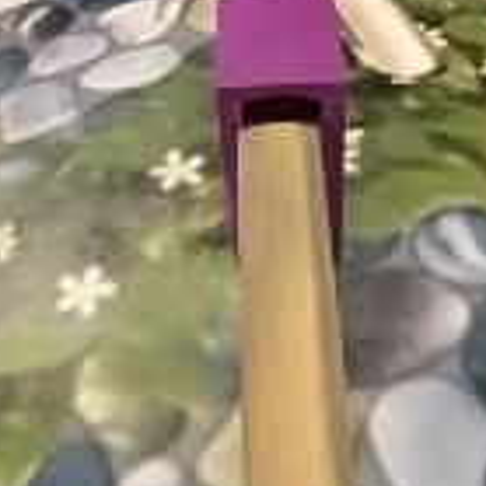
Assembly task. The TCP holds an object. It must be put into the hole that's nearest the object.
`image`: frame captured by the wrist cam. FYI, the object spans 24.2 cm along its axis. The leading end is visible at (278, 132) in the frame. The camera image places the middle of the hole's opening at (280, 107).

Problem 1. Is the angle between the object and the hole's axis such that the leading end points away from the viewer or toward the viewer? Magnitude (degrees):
0°
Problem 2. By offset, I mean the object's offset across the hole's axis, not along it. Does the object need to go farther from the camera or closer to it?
Farther from the camera, by 3.8 mm.
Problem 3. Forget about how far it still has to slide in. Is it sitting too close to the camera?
Yes
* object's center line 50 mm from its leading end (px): (286, 270)
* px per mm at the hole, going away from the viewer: 2.6
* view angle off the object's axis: 40°
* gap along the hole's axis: 15.7 mm
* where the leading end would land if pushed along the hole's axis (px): (276, 97)
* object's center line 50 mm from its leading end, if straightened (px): (285, 271)
